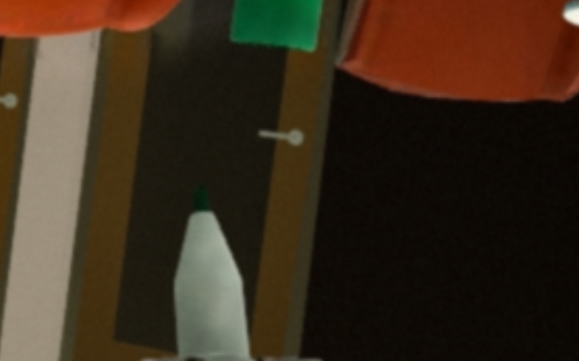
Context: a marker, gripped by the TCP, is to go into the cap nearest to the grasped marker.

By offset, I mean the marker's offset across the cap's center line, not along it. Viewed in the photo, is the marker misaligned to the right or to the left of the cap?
Left
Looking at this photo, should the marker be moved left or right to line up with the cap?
It should be moved right.
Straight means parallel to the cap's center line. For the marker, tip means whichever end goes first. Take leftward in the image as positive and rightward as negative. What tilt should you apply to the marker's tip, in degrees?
-12°
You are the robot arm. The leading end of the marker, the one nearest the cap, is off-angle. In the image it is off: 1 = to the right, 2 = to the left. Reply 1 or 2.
2
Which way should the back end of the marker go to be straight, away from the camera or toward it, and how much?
Away from the camera, 28 degrees.
